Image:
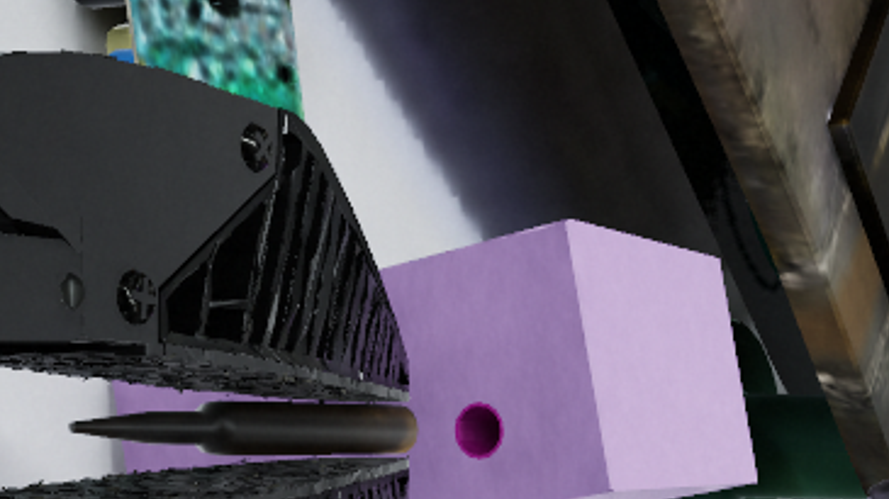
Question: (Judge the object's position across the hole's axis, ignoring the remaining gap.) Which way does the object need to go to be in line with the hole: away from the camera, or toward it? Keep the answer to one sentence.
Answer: It needs to go away from the camera.
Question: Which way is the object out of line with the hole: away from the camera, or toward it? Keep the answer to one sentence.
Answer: It is out of line toward the camera.
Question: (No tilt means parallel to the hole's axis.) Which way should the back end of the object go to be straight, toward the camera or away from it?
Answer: Toward the camera, by 13°.
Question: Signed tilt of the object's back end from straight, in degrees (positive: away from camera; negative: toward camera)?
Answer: +13°
